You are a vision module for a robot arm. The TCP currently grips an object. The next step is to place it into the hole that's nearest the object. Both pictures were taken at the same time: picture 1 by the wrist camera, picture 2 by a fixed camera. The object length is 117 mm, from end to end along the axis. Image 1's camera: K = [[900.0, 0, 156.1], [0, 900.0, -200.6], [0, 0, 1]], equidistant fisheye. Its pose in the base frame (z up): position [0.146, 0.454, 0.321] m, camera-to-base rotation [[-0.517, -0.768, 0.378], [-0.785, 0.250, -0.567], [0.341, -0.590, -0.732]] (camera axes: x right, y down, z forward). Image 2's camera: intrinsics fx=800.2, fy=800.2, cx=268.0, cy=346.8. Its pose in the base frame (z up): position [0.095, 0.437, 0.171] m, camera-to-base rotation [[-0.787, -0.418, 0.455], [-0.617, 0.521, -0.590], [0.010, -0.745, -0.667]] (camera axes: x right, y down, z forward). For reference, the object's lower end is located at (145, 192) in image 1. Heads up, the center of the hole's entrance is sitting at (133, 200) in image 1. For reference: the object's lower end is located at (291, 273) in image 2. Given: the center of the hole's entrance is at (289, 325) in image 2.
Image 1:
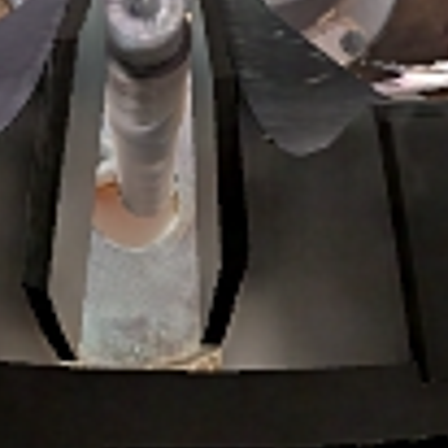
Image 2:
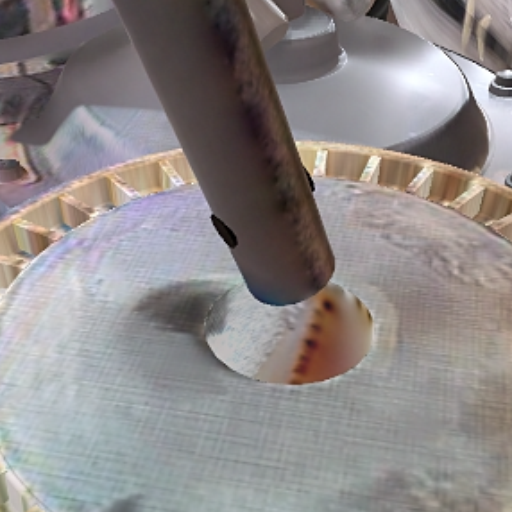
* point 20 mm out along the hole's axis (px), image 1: (158, 183)
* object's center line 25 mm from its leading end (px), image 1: (145, 167)
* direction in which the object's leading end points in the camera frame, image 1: [-0.01, 0.63, 0.78]
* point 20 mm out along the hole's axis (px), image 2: (293, 219)
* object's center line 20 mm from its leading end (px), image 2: (249, 169)
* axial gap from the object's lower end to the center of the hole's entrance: 10 mm
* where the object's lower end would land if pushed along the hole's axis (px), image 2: (289, 325)
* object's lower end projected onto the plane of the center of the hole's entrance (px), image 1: (133, 200)
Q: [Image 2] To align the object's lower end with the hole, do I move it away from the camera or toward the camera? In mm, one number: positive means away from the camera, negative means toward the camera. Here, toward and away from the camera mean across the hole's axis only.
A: 0
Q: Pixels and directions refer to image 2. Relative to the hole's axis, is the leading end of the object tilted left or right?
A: right
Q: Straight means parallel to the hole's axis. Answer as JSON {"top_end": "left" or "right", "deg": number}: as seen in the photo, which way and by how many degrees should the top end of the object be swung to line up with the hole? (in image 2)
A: {"top_end": "right", "deg": 18.1}
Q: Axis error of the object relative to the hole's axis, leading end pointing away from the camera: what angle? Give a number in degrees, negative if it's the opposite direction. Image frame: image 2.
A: 7.3
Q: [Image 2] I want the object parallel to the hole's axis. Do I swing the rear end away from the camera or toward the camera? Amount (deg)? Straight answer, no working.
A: 7.3° away
